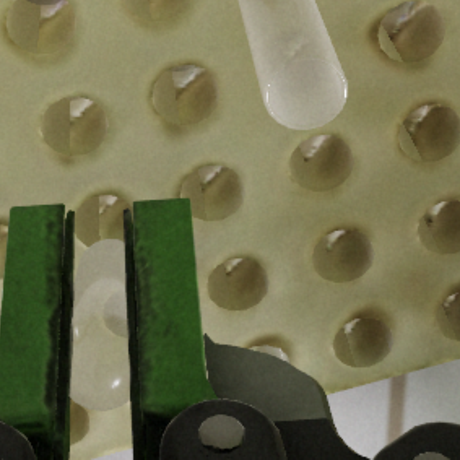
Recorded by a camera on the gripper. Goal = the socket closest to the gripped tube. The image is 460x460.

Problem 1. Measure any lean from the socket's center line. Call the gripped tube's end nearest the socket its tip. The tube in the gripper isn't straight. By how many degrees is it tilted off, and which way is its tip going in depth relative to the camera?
27.9°, tip away from the camera
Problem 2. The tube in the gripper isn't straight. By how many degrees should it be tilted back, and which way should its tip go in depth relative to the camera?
27.9°, tip toward the camera
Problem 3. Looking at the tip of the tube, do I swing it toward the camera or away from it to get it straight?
Toward
